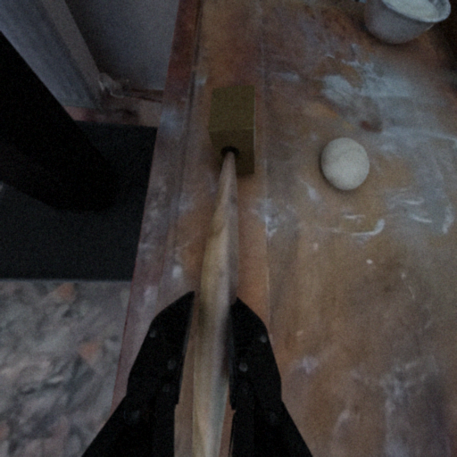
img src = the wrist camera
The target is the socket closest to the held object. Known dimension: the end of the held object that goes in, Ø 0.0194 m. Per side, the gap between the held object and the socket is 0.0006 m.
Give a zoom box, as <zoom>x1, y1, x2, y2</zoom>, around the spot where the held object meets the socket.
<zoom>170, 130, 270, 230</zoom>
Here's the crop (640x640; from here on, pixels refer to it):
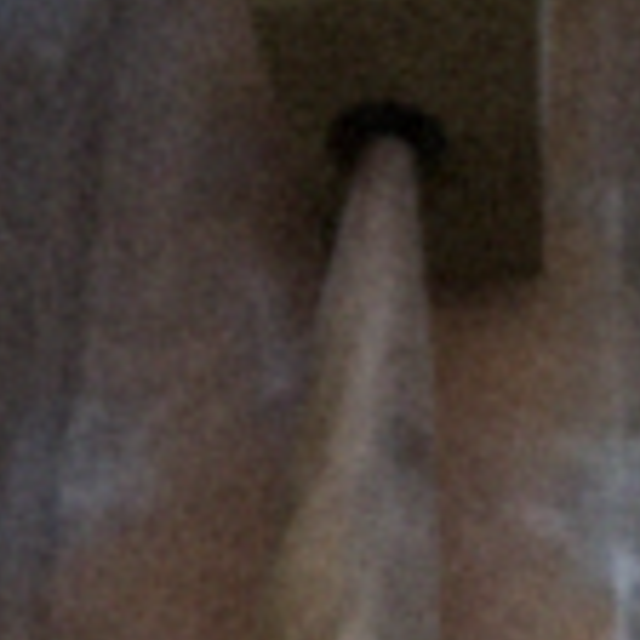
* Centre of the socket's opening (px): (387, 145)
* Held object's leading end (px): (387, 144)
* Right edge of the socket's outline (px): (449, 150)
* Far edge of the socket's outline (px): (384, 186)
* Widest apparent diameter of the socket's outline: 124 px
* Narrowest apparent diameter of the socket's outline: 85 px
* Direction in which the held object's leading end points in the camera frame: [0.07, -0.97, 0.23]
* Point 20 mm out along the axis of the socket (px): (379, 248)
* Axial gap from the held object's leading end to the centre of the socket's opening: 2.0 mm
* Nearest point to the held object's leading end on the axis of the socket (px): (386, 155)
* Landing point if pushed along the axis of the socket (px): (388, 134)

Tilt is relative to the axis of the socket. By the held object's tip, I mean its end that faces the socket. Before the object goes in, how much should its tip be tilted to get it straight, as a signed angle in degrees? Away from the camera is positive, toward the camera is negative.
+4°

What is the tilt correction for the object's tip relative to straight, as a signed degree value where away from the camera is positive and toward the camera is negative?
+4°

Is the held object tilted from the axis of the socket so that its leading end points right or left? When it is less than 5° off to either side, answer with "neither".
neither

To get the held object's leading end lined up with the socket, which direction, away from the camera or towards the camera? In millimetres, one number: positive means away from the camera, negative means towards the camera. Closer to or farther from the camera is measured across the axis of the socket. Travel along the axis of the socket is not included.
2.6

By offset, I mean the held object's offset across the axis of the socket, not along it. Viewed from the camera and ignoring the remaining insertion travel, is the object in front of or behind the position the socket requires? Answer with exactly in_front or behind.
in_front
